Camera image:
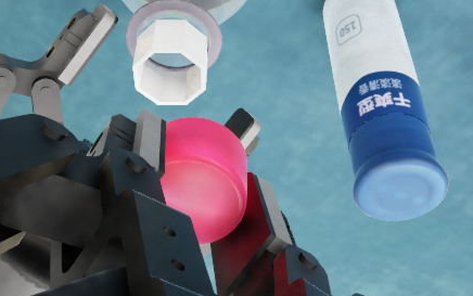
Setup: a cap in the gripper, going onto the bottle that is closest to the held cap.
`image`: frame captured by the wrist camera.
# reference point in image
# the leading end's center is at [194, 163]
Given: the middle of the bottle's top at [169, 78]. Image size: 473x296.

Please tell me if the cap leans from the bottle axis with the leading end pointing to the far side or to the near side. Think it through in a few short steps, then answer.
If it were straight, the cap would be seen about 47° from end-on
It's seen about 33° from end-on
Its tail end leans 47 - 33 = 14° to the near side, so its leading end points to the far side
Final answer: far side
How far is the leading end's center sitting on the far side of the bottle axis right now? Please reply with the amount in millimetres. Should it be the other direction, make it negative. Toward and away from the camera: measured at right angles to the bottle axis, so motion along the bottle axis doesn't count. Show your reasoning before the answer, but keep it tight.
Leading end at [194, 163], bottle at [169, 78]
Gap along the axis ≈ 36.1 mm
Pushed straight on, it lands at [199, 81]
Its miss has a component of 0.5 px to the far side
Scale that way ≈ 2.41 px/mm
Offset = 0.5 / 2.41 = 0.2 mm
Final answer: 0.2
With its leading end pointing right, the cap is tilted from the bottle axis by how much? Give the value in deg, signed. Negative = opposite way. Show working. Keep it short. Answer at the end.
Leading end at [194, 163]
10 mm back along its center line: [191, 183]
If it were straight, that would be at [192, 190]
The difference has a component of 1.8 px left
At about 3.7 px/mm, that's 1.8 / 3.7 = 0.5 mm
Its tail end leans asin(0.5 / 10) = 3° that way, so its leading end points right
Final answer: 3
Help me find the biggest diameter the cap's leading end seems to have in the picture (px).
106 px
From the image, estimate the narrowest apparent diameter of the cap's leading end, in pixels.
88 px
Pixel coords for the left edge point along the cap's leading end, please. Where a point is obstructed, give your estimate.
[141, 157]
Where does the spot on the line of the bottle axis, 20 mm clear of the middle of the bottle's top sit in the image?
[164, 120]
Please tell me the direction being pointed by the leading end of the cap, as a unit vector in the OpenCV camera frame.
[0.02, -0.52, 0.85]
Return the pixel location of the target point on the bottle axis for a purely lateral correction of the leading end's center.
[160, 159]
